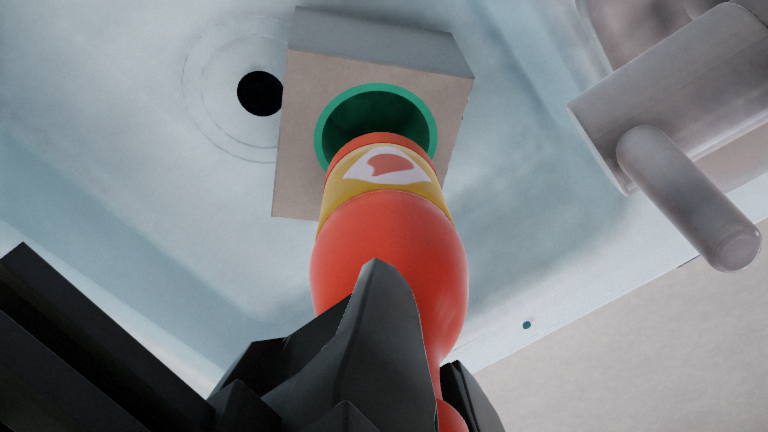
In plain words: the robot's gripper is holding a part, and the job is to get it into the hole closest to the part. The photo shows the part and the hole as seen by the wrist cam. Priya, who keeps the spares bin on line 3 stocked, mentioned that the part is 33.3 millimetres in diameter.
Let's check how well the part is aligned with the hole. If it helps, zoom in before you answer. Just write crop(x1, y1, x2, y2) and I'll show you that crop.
crop(190, 20, 500, 330)
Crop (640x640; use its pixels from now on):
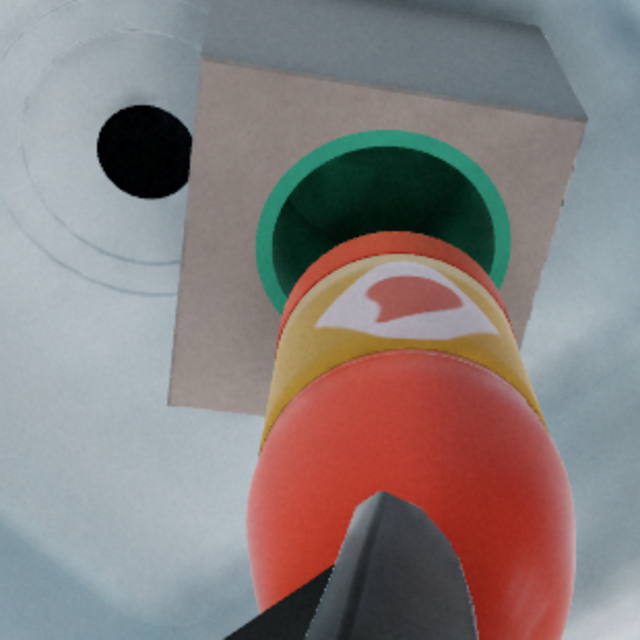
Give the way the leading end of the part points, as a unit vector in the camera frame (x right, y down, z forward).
[-0.03, -0.39, 0.92]
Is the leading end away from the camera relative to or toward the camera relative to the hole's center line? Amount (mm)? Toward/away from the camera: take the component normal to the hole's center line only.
6.5 mm away
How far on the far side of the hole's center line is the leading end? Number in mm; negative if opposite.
6.5
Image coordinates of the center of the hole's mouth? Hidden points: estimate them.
(384, 251)
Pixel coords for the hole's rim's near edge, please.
(371, 147)
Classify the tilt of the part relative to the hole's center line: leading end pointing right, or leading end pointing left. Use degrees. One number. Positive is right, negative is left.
1
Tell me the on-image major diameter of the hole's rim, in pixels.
223
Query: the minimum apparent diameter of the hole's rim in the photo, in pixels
198
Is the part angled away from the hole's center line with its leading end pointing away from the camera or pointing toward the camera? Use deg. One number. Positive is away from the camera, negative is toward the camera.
12
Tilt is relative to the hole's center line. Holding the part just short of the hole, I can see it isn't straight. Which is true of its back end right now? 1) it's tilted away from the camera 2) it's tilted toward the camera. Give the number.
2
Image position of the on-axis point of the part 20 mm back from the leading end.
(399, 393)
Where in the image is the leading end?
(394, 340)
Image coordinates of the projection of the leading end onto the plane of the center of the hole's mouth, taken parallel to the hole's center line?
(388, 288)
